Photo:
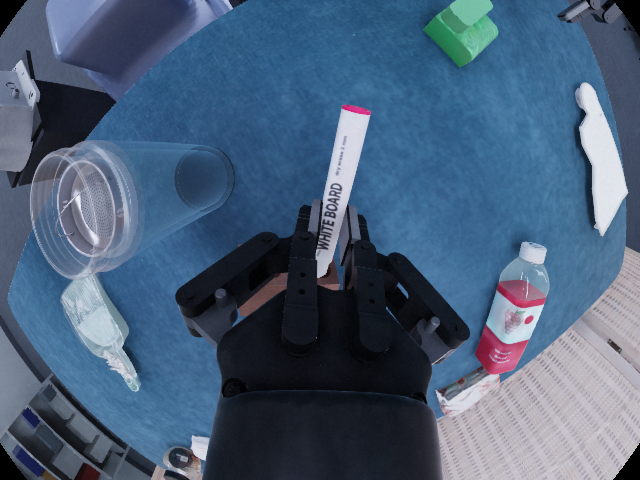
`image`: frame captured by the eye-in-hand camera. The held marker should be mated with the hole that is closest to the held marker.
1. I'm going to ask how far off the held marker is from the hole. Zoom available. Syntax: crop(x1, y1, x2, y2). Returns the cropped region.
crop(270, 220, 370, 320)
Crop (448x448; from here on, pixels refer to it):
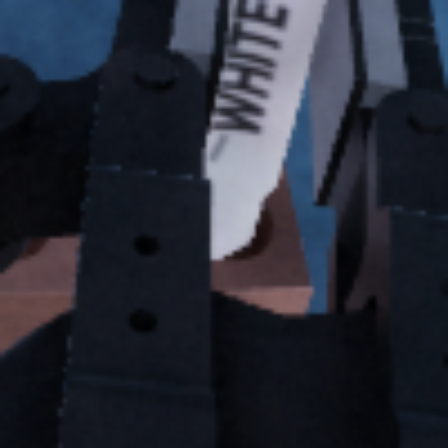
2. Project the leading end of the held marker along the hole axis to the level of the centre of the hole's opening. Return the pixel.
(211, 251)
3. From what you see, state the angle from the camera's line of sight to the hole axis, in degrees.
40
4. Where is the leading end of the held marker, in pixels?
(212, 247)
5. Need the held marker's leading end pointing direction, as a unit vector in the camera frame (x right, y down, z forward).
[-0.17, 0.77, 0.61]
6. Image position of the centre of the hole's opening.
(228, 223)
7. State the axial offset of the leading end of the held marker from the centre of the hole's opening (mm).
1.2
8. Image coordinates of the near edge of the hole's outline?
(219, 259)
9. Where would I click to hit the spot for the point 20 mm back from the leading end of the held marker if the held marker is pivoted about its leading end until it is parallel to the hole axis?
(229, 173)
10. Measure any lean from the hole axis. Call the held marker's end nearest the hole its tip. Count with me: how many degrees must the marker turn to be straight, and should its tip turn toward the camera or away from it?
6 degrees, away from the camera.
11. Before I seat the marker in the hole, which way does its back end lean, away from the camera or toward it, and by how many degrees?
Away from the camera, by 6 degrees.
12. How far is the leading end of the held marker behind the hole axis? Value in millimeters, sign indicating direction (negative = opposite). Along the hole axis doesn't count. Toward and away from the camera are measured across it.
-7.3
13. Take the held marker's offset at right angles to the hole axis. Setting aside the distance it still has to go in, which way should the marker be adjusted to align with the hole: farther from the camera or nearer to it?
Farther
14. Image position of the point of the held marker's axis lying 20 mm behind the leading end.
(231, 165)
